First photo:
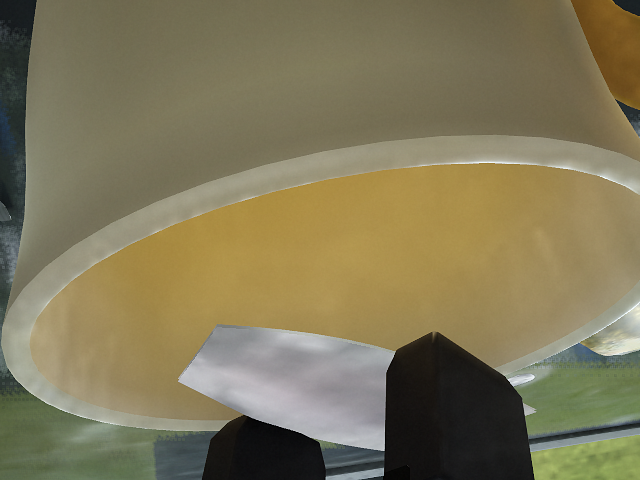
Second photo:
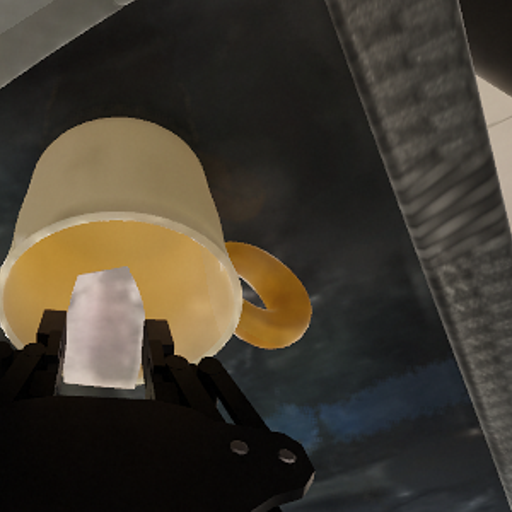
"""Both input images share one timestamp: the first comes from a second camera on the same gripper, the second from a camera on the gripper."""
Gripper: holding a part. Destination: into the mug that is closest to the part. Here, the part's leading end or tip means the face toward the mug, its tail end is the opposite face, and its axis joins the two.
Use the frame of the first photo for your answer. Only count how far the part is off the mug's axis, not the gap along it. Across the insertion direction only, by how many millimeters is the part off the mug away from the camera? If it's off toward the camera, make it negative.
+1.6 mm
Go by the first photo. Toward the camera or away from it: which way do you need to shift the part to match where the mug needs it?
Toward
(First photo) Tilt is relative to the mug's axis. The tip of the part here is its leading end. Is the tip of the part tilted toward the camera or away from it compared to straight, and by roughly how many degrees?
Away from the camera, 5°
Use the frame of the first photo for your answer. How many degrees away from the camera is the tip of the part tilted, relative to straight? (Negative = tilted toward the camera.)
5°
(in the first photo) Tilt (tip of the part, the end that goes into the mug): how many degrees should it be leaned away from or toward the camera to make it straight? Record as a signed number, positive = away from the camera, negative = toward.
-5°
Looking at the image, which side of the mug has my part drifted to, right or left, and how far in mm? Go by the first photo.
Left, 3.7 mm
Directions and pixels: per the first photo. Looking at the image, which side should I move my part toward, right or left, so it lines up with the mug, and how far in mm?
Right, 3.7 mm
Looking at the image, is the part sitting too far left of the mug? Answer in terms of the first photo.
Yes
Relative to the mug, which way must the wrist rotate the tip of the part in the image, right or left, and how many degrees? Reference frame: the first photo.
Left, 5 degrees
